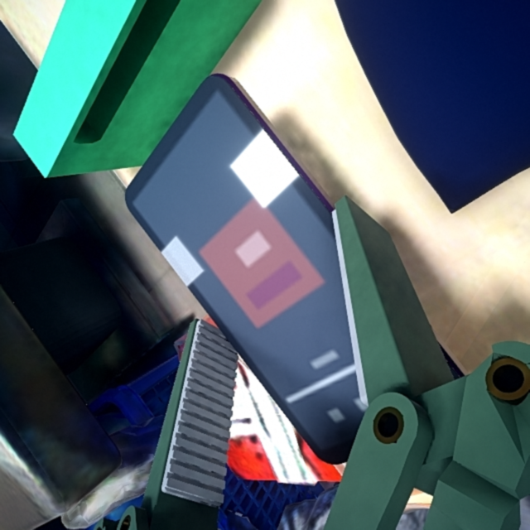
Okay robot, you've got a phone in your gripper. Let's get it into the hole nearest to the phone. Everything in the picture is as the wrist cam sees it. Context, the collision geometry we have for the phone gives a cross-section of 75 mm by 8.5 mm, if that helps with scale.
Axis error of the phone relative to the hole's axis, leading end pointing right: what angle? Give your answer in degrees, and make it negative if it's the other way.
-1
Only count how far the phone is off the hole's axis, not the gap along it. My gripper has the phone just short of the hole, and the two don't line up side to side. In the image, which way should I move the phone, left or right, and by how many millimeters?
Right, 3.2 mm
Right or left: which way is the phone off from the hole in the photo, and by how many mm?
Left, 3.2 mm
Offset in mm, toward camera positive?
-5.5 mm
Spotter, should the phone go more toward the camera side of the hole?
Yes
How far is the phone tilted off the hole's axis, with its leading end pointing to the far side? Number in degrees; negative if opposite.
-1
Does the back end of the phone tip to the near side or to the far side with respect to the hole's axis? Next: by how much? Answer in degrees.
1° to the far side
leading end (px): (165, 137)
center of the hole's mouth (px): (125, 71)
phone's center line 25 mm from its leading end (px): (203, 186)
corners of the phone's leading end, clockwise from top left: (206, 70), (219, 72), (134, 189), (120, 191)
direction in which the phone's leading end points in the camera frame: [-0.61, -0.79, 0.04]
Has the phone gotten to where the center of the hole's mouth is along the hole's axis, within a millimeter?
no
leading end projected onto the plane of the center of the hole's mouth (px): (124, 83)
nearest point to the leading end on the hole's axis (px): (167, 127)
